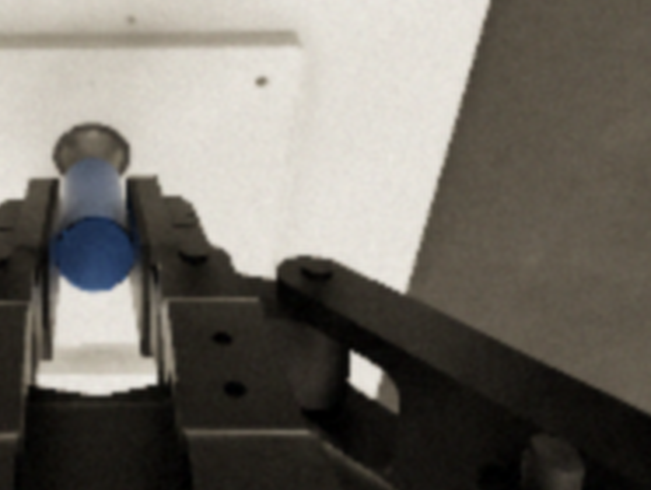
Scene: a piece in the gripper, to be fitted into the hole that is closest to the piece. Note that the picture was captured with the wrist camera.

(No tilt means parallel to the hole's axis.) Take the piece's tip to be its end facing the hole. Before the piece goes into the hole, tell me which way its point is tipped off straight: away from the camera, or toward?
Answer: Away
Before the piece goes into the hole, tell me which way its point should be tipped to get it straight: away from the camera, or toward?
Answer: Toward
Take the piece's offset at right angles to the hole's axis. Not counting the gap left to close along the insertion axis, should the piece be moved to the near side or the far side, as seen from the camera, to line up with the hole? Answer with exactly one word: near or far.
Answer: near
